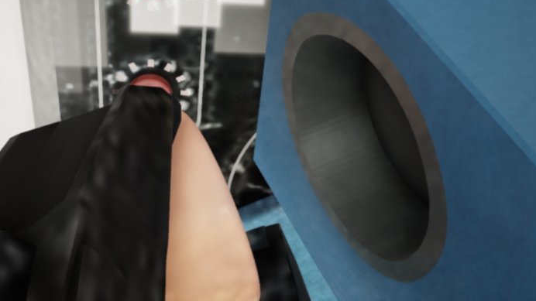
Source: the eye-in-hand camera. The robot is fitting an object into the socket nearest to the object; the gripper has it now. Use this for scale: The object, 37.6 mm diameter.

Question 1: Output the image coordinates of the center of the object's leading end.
[221, 204]

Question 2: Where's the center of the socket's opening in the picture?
[350, 149]

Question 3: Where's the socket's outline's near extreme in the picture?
[410, 124]

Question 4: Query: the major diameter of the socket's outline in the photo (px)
242

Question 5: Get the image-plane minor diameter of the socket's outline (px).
108

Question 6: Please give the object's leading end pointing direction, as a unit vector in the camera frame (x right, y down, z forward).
[0.90, -0.36, 0.23]

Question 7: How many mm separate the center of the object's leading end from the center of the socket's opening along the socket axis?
21 mm

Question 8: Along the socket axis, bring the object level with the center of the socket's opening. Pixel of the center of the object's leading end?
[322, 163]

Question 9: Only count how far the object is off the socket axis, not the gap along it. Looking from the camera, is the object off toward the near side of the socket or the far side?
Far side

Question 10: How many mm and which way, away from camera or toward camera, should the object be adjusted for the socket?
13 mm toward the camera.

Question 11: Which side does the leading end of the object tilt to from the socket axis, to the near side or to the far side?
Near side

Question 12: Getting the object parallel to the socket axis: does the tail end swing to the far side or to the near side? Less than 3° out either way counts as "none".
Near side

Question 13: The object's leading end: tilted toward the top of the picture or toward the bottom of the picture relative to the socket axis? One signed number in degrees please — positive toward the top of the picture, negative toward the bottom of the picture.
1
